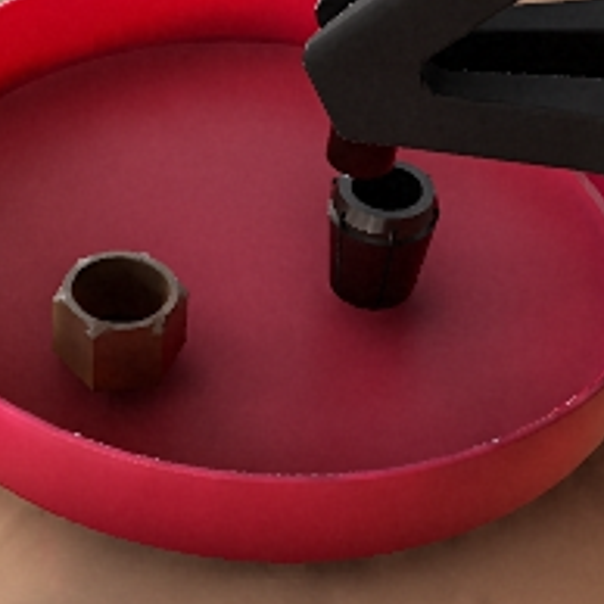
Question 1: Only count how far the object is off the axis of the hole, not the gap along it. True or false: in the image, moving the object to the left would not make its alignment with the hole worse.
False
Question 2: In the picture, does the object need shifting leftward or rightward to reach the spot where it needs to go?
It needs shifting rightward.
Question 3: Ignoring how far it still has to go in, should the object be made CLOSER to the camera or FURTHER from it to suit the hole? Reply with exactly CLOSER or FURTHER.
FURTHER
